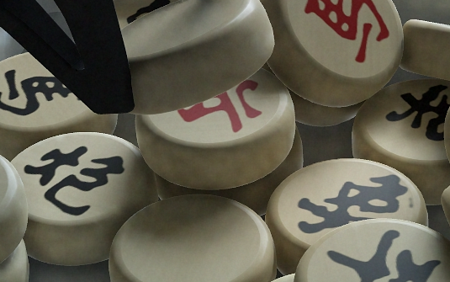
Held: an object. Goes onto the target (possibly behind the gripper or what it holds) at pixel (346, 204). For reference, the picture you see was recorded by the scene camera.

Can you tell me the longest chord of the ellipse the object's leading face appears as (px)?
167 px
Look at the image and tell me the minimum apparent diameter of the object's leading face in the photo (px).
52 px
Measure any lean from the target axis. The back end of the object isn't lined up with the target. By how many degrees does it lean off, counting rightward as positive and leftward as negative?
-17°
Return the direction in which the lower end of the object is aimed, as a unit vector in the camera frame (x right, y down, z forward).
[0.33, 0.85, 0.40]
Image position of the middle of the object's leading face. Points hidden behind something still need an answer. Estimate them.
(197, 77)
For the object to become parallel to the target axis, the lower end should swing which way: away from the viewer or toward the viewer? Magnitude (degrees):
away, 17 degrees
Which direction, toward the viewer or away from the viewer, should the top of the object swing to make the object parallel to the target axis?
toward
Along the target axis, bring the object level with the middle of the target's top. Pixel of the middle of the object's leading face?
(210, 205)
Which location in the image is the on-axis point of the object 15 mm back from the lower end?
(176, 26)
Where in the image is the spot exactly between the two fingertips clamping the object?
(174, 64)
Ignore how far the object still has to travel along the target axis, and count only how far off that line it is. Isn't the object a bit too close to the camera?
No
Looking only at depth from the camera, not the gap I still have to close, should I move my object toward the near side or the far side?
Toward the near side.
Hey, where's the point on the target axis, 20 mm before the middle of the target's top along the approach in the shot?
(344, 149)
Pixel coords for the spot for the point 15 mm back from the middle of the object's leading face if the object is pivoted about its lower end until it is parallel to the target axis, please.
(192, 30)
